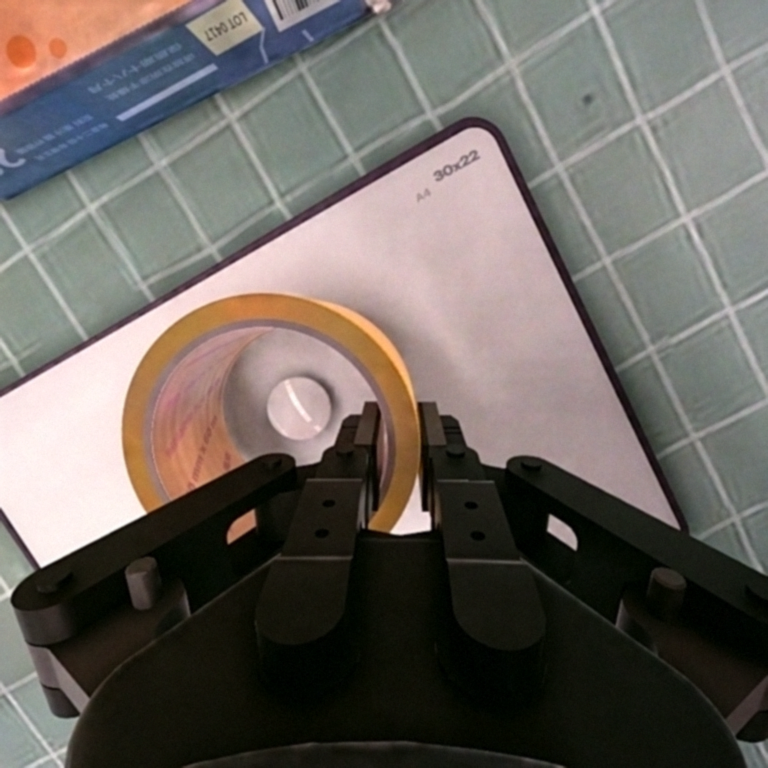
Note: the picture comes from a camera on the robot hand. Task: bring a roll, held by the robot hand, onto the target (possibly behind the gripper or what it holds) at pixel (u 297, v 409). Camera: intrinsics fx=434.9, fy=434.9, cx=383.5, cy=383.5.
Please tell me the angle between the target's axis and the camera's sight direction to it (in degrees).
18°
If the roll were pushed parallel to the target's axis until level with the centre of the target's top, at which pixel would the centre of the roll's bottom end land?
[307, 408]
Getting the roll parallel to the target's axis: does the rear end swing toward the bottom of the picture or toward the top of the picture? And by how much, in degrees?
Up, 1°
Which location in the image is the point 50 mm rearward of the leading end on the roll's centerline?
[274, 441]
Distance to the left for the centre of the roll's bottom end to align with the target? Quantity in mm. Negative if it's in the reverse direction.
4.8
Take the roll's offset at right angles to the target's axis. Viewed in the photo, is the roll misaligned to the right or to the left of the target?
Right
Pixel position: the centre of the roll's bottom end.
[306, 409]
